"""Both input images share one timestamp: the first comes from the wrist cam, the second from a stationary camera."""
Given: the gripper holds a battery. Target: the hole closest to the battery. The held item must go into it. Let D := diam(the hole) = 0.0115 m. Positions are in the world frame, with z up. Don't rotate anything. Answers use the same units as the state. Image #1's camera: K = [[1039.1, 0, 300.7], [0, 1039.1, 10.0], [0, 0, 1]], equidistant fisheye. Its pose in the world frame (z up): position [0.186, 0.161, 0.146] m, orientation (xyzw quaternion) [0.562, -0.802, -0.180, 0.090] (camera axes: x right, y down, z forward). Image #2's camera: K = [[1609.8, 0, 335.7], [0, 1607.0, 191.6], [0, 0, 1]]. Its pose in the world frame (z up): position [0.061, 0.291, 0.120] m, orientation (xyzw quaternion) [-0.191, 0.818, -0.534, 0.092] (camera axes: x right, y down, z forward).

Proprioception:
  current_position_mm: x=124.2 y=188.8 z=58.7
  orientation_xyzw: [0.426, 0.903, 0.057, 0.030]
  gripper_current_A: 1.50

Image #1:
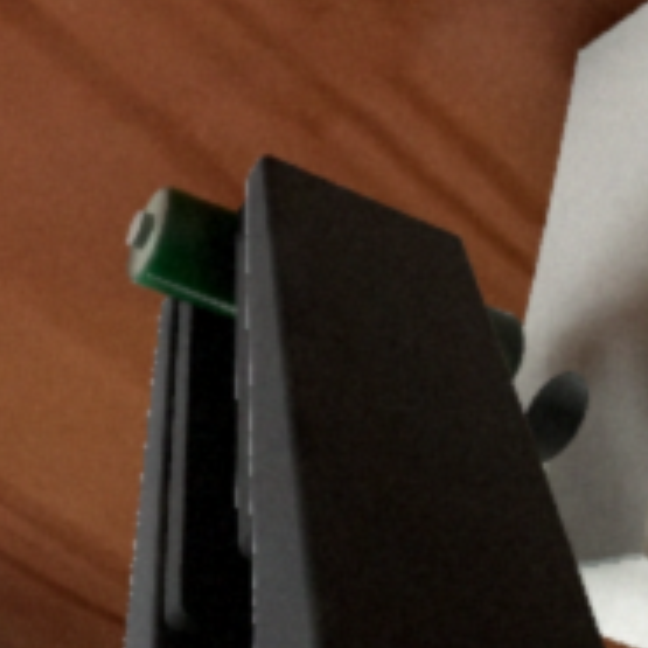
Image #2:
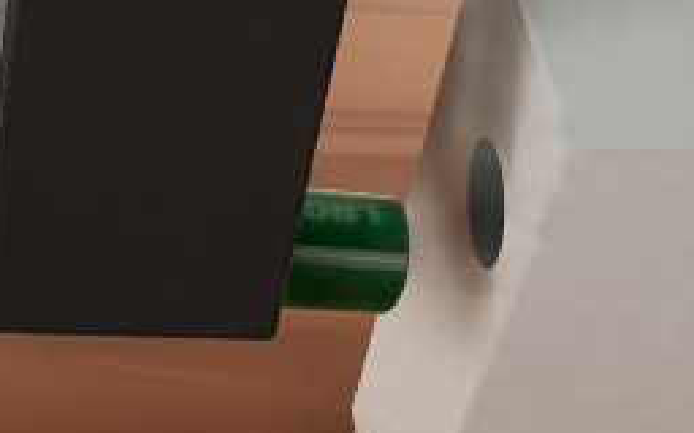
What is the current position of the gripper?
x=124.2 y=188.8 z=58.7

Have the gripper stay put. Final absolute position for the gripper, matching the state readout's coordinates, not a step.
x=124.2 y=188.8 z=58.7

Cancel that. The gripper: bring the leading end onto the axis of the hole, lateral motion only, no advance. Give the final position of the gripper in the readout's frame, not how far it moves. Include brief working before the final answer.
Now at x=124.2 y=188.8 z=58.7
Move by x=-0.3 y=0.4 z=5.0
x: 124.2 - 0.3 = 123.9
y: 188.8 + 0.4 = 189.2
z: 58.7 + 5.0 = 63.7
Final answer: x=123.9 y=189.2 z=63.7
